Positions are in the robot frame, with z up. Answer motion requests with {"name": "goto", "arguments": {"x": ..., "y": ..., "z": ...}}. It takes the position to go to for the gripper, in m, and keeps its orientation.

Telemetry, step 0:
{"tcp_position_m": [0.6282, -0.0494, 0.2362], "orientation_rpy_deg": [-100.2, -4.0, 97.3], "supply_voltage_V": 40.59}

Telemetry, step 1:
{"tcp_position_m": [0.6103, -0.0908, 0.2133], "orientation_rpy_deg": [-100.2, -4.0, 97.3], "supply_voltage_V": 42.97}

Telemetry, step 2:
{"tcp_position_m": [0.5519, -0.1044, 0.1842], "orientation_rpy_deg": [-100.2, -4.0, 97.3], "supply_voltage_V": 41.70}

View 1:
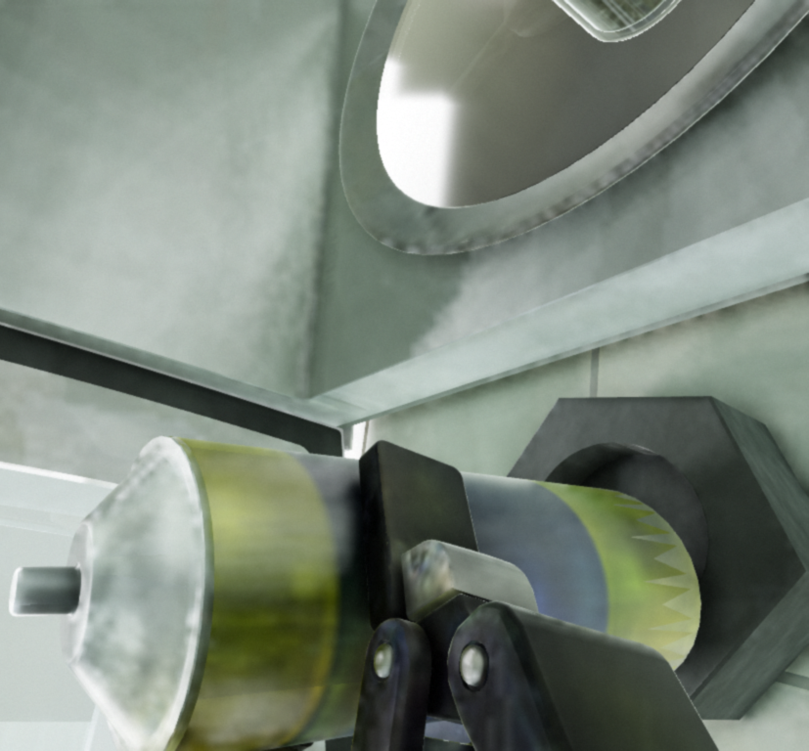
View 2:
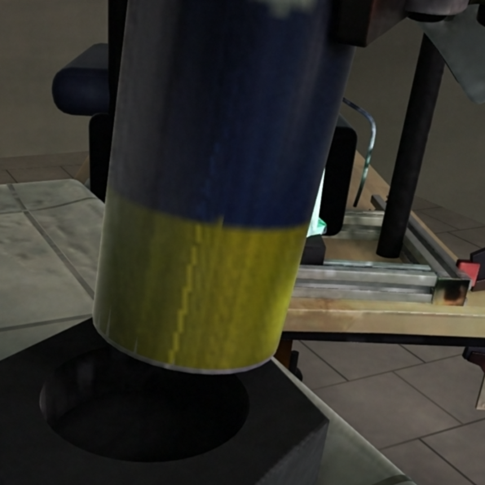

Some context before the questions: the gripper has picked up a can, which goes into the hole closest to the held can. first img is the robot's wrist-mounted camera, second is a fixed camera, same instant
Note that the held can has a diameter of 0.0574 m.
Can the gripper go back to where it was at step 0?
{"name": "goto", "arguments": {"x": 0.6282, "y": -0.0494, "z": 0.2362}}
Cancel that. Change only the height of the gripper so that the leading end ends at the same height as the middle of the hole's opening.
{"name": "goto", "arguments": {"x": 0.5519, "y": -0.1044, "z": 0.1690}}
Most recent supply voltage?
41.70 V
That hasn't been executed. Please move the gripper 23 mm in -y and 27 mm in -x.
{"name": "goto", "arguments": {"x": 0.5249, "y": -0.1274, "z": 0.1842}}
